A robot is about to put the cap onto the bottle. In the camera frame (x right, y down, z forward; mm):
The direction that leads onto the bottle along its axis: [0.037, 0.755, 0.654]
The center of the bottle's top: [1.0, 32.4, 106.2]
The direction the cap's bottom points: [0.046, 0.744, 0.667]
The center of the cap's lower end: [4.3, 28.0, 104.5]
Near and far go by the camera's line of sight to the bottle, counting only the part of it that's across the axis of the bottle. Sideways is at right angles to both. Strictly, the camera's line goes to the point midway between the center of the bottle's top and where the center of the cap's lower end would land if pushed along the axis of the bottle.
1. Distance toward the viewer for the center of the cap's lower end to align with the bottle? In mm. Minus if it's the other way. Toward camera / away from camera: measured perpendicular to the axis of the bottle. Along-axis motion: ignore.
1.5

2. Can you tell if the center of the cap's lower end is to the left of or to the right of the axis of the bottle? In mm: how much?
3.4 mm right

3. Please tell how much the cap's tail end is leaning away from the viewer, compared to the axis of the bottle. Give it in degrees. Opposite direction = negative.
-1

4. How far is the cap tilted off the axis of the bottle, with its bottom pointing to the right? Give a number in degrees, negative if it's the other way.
1
